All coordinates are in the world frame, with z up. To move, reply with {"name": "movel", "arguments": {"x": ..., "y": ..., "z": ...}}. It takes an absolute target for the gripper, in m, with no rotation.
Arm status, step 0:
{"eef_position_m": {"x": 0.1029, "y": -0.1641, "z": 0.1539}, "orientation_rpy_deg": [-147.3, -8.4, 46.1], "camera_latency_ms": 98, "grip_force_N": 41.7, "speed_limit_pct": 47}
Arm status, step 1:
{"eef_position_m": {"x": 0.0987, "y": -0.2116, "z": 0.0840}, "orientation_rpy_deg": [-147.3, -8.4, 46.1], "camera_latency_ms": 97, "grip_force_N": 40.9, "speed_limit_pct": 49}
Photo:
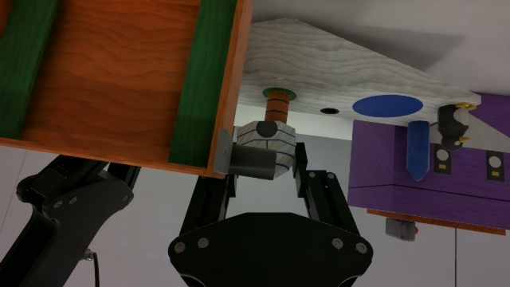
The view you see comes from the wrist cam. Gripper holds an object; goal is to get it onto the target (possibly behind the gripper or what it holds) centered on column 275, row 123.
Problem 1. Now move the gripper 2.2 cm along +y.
{"name": "movel", "arguments": {"x": 0.0987, "y": -0.1896, "z": 0.0840}}
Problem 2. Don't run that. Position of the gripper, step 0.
{"x": 0.1029, "y": -0.1641, "z": 0.1539}
